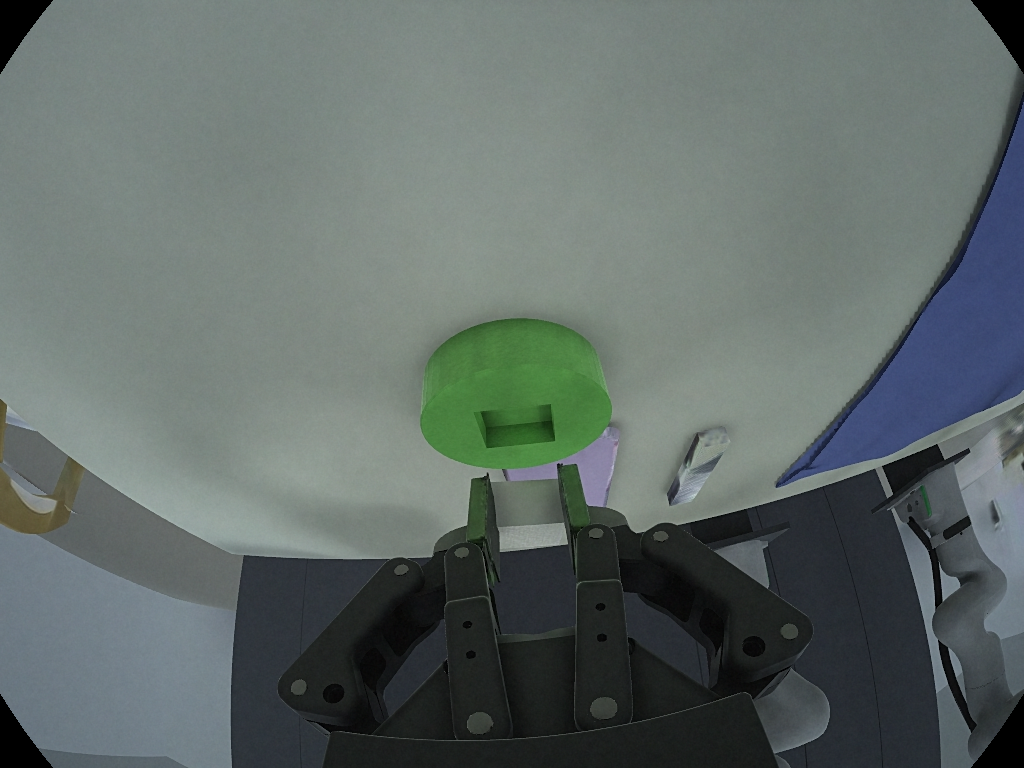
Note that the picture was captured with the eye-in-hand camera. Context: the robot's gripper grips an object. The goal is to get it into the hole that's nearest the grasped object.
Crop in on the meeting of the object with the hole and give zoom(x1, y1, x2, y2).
zoom(330, 340, 570, 580)
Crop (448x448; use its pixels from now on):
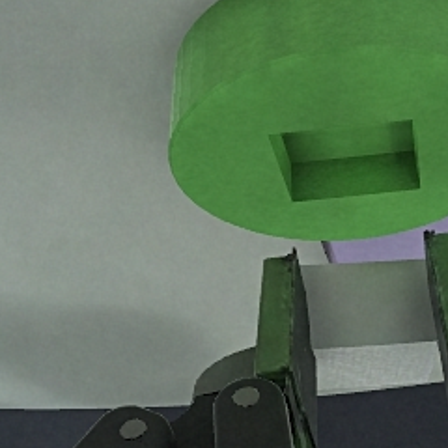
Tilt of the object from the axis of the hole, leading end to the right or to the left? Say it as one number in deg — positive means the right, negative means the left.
-1
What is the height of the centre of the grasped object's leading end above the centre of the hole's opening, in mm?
30 mm
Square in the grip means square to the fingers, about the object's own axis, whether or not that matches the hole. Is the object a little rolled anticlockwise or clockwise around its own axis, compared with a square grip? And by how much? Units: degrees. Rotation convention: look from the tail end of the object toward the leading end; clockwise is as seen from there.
clockwise, 10°
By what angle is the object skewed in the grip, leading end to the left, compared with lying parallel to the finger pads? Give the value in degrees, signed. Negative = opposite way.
0
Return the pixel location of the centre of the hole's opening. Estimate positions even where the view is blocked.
[349, 164]
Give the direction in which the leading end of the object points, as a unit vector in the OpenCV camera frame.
[-0.08, -0.75, 0.65]
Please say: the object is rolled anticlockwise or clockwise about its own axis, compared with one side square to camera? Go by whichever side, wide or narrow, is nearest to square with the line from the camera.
clockwise
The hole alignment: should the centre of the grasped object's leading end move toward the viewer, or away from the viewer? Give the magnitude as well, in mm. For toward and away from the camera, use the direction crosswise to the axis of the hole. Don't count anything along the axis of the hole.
toward, 9 mm
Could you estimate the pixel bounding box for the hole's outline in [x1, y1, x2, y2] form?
[268, 118, 420, 202]
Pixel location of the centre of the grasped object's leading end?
[361, 288]
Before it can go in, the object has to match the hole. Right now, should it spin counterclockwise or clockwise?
counterclockwise
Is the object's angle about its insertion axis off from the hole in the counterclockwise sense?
No.
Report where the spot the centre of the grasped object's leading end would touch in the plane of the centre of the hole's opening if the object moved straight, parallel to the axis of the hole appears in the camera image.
[351, 182]
